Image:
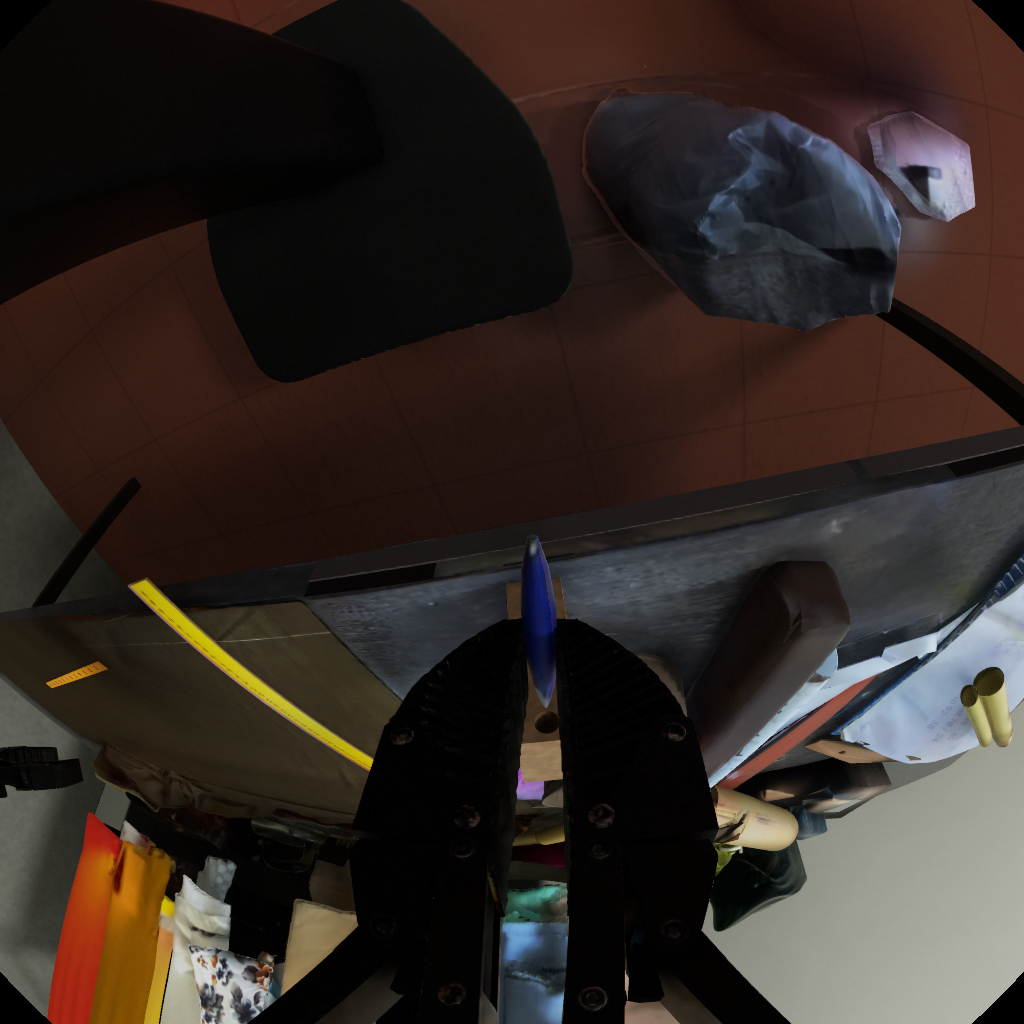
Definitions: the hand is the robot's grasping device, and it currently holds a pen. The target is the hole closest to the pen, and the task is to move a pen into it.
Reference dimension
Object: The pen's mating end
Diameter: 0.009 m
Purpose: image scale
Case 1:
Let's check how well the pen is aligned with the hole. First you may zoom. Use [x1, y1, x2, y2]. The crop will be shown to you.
[500, 660, 620, 780]
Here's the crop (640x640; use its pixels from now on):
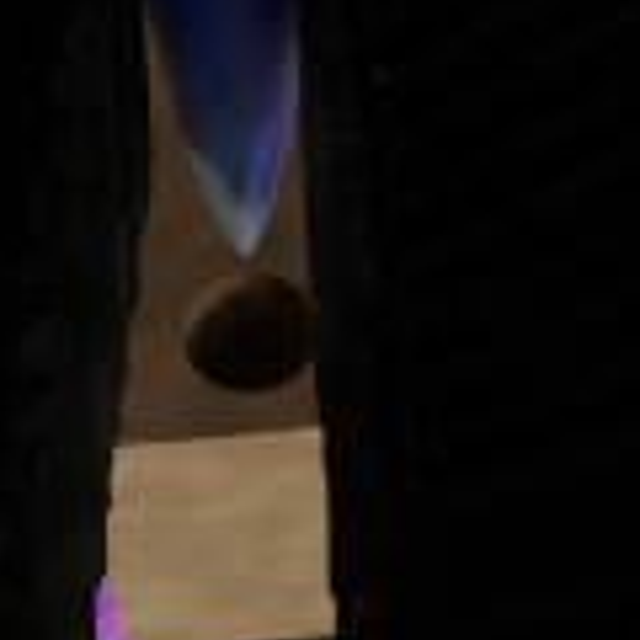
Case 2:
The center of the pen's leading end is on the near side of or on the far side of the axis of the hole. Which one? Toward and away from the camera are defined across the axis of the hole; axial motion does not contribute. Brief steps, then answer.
Leading end at x=244, y=246, hole at x=250, y=331
Gap along the axis ≈ 22.6 mm
Pushed straight in, it lands at x=255, y=374
Its miss has a component of 42.8 px to the near side
Scale that way ≈ 11.77 px/mm
Offset = 42.8 / 11.77 = 3.6 mm
Final answer: Near side
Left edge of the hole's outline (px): x=182, y=337
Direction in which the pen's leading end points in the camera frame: [0.09, 0.75, 0.66]
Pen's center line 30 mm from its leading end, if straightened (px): x=225, y=22
